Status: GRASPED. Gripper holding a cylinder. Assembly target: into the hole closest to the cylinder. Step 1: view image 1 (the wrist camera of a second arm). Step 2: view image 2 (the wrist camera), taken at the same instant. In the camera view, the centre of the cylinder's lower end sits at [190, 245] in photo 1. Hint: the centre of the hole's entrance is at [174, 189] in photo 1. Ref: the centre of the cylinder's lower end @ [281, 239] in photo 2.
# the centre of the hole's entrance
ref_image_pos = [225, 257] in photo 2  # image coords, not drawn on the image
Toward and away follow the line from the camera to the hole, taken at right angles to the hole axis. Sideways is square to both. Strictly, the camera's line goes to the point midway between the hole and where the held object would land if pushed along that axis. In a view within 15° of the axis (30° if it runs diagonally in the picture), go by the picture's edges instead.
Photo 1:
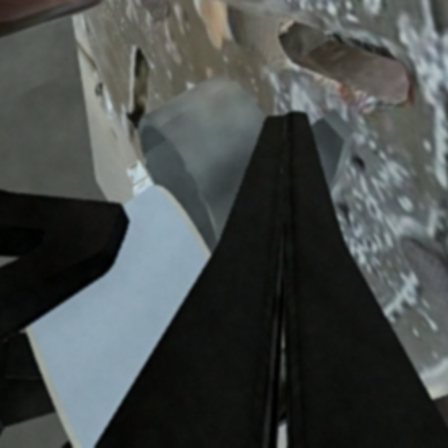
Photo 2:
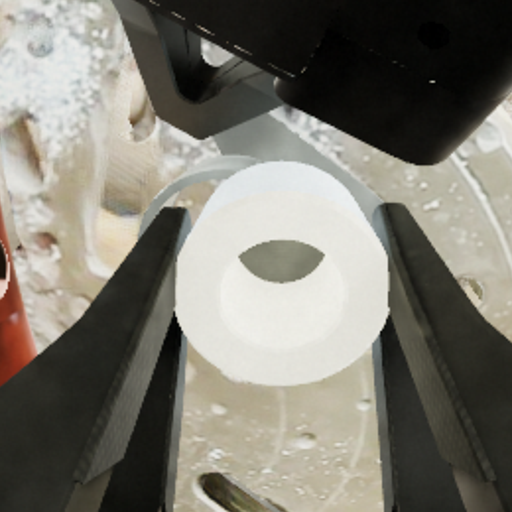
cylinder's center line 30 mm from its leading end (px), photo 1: [62, 364]
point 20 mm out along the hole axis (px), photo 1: [93, 248]
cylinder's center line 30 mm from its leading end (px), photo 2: [282, 292]
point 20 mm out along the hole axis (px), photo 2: [208, 290]
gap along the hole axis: 0.0016 m
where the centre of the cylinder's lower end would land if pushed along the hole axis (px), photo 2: [281, 237]
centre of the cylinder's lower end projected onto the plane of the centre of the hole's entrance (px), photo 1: [196, 240]
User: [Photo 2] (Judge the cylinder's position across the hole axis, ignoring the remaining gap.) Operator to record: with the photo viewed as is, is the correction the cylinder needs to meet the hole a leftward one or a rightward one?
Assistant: Leftward
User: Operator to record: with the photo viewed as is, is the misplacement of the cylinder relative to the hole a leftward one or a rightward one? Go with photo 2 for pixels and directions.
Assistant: Rightward
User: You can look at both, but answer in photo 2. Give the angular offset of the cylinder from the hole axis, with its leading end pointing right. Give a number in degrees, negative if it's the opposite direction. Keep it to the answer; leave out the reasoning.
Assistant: -3
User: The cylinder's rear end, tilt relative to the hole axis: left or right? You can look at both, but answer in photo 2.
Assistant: right
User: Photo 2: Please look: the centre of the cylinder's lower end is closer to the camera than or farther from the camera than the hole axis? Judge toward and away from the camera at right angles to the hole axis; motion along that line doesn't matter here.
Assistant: closer
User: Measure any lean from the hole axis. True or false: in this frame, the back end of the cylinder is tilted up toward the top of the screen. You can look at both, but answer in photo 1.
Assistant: False
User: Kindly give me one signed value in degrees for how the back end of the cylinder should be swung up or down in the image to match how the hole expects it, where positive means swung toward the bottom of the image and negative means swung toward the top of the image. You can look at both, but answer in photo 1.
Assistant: -3°
